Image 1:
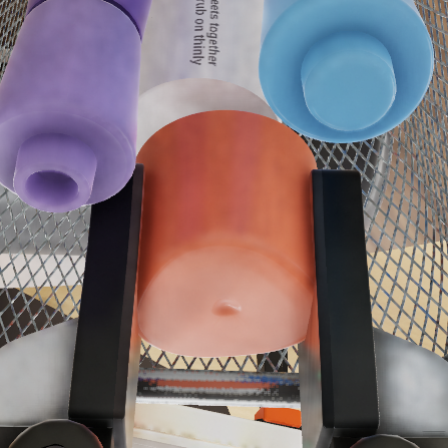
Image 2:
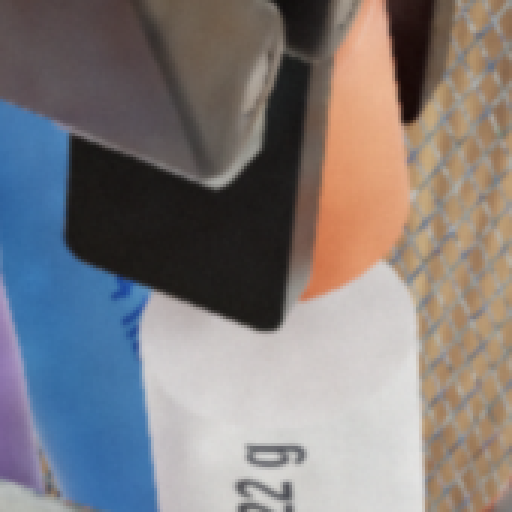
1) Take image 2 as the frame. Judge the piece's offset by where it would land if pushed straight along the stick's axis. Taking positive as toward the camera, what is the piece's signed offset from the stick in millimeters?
-4.9 mm
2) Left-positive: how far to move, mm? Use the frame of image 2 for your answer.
-0.6 mm
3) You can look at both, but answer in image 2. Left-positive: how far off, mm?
0.6 mm
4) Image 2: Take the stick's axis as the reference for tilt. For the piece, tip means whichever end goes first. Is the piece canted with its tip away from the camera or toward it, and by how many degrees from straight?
Tip toward the camera, 2°
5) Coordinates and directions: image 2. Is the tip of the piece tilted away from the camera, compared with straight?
No
